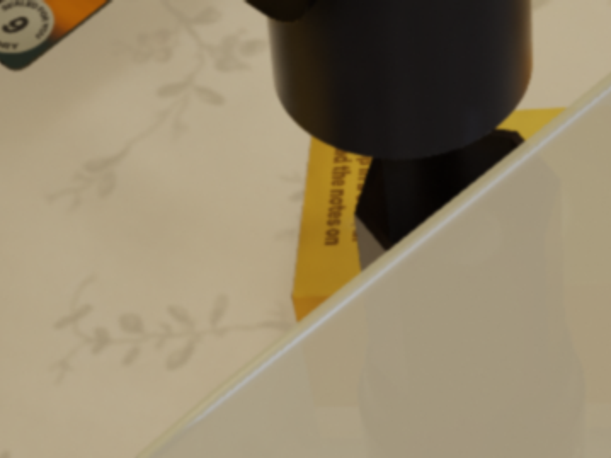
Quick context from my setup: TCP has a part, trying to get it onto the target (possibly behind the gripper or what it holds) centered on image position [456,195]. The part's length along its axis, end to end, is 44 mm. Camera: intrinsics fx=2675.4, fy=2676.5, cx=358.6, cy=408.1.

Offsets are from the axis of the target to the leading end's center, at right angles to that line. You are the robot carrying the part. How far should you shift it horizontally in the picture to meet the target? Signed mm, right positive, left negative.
+6 mm
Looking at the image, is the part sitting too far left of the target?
Yes
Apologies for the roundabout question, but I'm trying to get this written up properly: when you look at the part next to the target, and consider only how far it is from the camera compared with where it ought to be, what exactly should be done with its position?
Move it closer to the camera
